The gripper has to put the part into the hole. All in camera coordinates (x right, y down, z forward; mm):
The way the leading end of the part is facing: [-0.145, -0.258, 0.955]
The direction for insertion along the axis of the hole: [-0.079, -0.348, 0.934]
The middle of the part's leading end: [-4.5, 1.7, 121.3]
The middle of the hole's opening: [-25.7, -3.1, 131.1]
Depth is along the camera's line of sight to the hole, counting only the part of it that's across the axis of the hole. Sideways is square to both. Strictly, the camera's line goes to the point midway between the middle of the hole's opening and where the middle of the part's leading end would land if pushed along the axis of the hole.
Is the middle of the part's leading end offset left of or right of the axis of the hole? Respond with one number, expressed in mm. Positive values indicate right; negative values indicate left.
20.3

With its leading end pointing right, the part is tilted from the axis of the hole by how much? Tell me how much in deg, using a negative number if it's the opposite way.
-3

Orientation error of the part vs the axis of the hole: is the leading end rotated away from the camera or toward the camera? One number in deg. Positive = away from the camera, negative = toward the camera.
6
